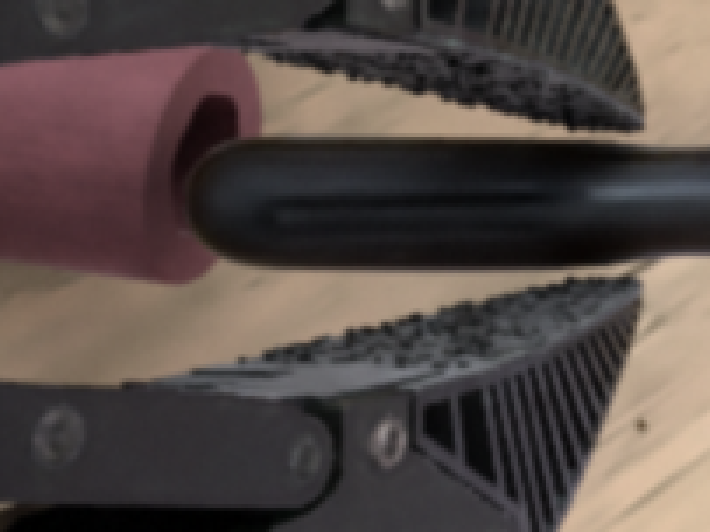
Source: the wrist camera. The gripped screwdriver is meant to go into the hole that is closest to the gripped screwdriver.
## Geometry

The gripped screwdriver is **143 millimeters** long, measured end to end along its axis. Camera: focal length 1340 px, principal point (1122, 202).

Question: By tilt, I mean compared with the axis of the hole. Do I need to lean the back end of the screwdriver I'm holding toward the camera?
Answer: No.
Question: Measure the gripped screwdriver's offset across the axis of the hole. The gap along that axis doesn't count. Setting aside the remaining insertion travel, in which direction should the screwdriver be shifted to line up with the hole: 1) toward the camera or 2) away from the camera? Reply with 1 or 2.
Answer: 2
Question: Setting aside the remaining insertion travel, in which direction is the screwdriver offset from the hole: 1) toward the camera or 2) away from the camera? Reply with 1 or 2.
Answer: 1
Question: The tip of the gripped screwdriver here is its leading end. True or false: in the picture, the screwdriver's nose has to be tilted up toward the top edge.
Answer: True
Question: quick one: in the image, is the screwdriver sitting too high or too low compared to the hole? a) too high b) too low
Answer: b
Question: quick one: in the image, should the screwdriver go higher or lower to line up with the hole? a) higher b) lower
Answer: a
